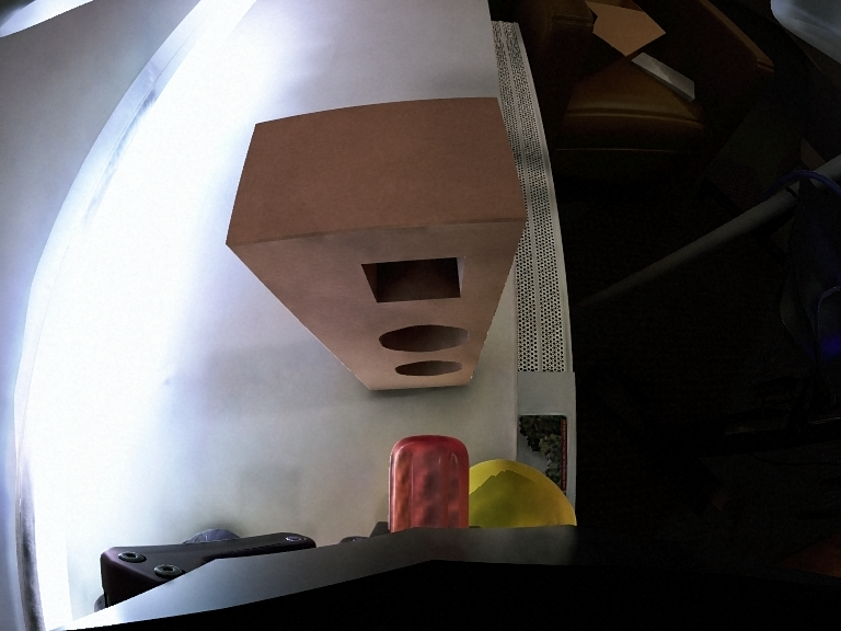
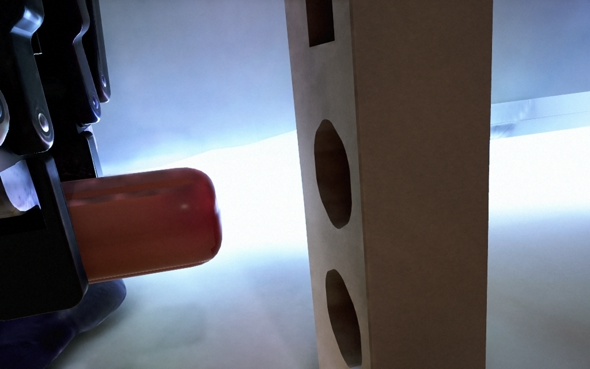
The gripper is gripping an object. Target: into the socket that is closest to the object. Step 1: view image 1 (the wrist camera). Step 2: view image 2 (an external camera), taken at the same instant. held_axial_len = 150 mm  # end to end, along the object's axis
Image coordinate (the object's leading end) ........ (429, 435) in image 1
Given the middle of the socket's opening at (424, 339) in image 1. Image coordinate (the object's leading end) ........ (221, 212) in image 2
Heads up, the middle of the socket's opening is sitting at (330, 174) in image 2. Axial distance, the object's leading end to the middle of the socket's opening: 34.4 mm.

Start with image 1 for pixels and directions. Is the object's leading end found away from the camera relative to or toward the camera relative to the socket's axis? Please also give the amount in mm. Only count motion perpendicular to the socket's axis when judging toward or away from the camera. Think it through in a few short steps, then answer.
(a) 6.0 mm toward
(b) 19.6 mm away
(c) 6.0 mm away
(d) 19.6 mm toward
Image 1: leading end at (429, 435), socket at (424, 339)
Image 2: leading end at (221, 212), socket at (330, 174)
Let g be the gap along the axis, d the offset away from image 1's camera, and s the offset to the right in image 1
s ≈ 0.0 mm
In image 1 it looks 34.7 mm out along the axis: 0.96 g + 0.29 d = 34.7
In image 2 it looks 5.8 mm across the axis (down is positive): 0.96 d + 0.28 s = 5.8
Solving: g = 34.3 mm, d = 6.0 mm
Answer: c
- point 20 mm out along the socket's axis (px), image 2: (267, 184)
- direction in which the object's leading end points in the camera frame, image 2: [0.98, -0.14, 0.16]
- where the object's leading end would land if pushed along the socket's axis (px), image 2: (332, 193)
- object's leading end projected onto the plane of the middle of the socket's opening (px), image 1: (425, 344)

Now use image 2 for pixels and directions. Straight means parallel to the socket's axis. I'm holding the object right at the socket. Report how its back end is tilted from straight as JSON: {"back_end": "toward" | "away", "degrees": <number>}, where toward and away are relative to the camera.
{"back_end": "away", "degrees": 3}

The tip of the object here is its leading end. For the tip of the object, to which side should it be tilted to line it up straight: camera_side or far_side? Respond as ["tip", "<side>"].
["tip", "far_side"]

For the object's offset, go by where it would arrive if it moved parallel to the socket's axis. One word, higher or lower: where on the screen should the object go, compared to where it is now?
higher

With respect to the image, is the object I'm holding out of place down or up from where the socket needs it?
down
